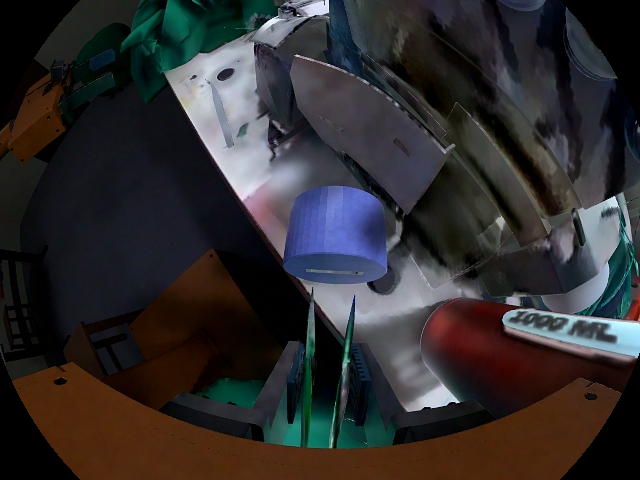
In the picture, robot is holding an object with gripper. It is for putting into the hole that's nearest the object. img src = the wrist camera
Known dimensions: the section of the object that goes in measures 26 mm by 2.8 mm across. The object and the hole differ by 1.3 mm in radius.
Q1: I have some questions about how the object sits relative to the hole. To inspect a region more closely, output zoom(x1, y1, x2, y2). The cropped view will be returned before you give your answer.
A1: zoom(220, 180, 490, 450)
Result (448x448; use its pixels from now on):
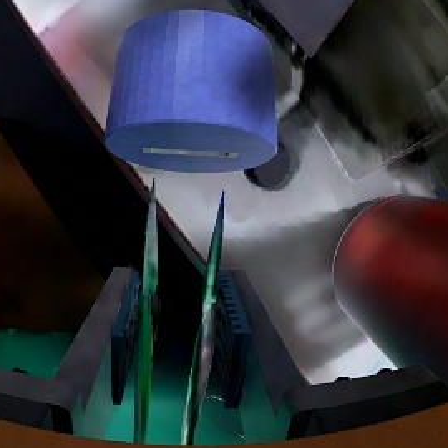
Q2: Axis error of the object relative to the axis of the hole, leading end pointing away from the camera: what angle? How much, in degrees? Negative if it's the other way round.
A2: -1
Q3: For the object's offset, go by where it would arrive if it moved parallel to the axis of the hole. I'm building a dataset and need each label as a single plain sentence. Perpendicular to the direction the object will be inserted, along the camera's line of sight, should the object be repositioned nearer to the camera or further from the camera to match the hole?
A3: It should be repositioned further from the camera.
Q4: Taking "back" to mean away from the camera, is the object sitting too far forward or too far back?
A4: too far forward
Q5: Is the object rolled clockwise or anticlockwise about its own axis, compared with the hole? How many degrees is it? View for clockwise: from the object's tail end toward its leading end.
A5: clockwise, 12°
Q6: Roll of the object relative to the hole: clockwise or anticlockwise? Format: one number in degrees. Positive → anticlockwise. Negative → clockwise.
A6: -12
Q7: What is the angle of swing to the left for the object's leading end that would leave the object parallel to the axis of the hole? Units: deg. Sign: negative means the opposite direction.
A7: +1
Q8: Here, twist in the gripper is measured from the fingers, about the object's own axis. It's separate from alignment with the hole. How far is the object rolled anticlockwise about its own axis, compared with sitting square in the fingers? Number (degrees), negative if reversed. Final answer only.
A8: -11
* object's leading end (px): [189, 181]
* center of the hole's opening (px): [190, 152]
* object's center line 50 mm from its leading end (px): [176, 328]
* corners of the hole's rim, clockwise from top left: [151, 148], [229, 152], [227, 156], [152, 152]
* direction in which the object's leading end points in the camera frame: [0.09, -0.91, 0.40]
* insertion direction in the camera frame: [0.07, -0.91, 0.41]
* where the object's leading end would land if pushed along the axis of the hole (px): [191, 146]
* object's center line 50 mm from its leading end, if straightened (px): [179, 329]
